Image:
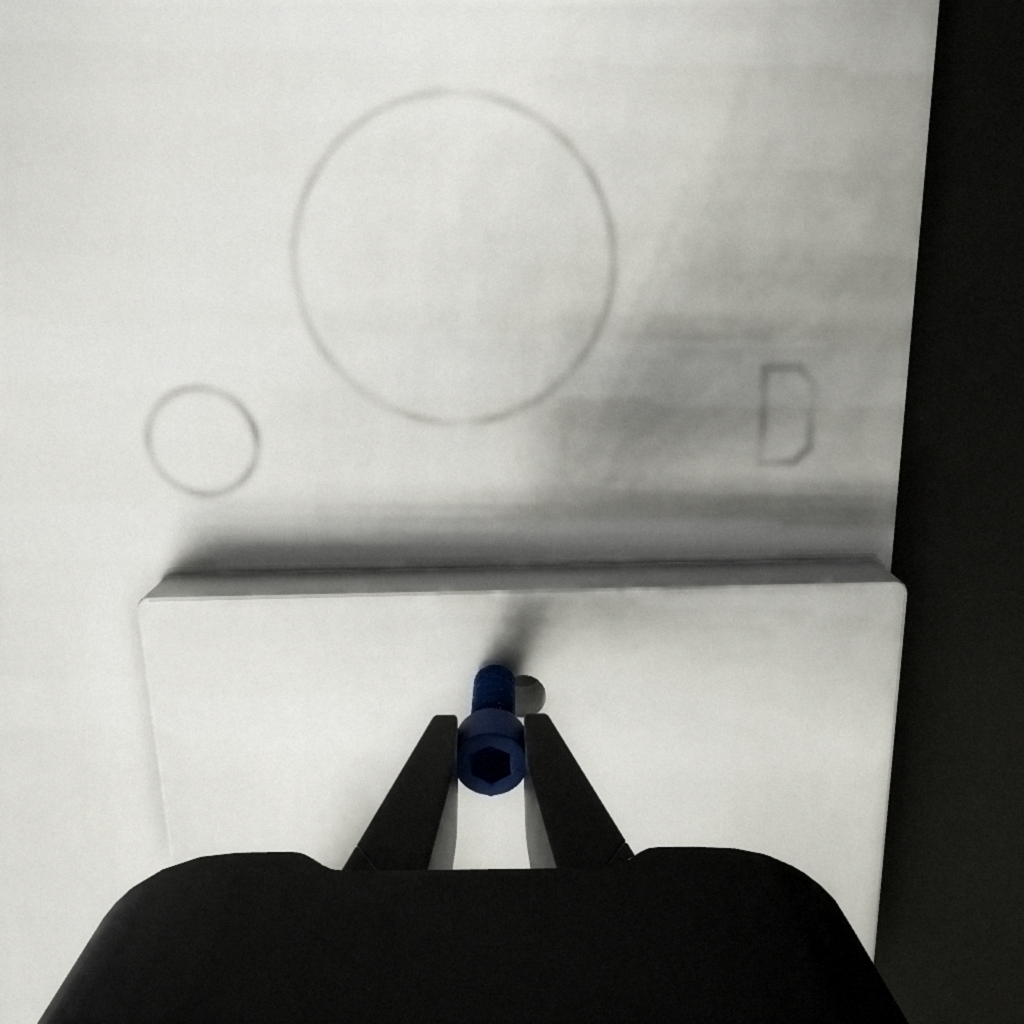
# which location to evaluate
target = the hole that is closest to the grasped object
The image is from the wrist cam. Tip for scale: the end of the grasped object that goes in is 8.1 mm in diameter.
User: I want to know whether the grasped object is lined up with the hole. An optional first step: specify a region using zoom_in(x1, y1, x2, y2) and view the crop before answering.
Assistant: zoom_in(370, 610, 570, 810)
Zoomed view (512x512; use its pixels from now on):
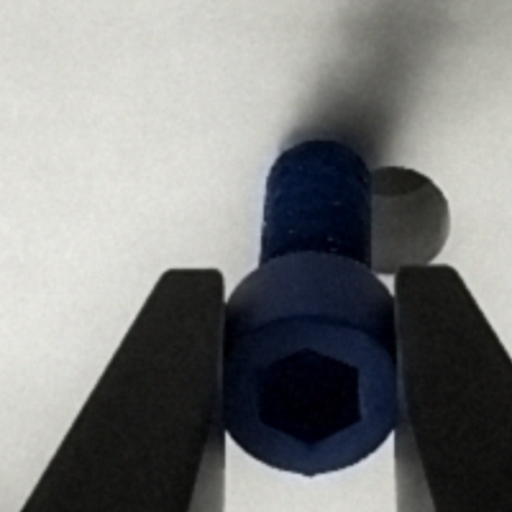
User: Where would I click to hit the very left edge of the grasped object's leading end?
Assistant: [265, 182]
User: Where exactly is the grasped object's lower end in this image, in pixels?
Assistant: [319, 182]
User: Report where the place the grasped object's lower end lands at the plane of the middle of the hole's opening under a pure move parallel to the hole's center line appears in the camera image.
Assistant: [319, 179]
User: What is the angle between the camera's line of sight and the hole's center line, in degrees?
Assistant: 26
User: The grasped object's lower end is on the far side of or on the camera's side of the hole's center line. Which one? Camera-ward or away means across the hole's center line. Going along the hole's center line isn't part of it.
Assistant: Camera's side
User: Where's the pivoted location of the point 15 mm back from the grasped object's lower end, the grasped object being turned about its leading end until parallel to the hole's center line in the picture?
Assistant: [315, 273]
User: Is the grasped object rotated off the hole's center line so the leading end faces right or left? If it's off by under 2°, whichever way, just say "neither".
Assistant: neither
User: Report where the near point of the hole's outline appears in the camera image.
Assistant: [392, 168]
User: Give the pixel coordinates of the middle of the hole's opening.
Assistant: [392, 221]
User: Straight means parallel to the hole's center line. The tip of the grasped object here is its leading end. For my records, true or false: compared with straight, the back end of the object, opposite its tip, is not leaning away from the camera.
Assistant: False
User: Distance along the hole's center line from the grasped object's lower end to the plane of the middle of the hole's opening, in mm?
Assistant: 0.6 mm
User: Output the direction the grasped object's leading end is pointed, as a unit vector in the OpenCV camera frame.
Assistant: [0.01, -0.33, 0.94]
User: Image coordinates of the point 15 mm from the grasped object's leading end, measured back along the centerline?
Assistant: [313, 287]
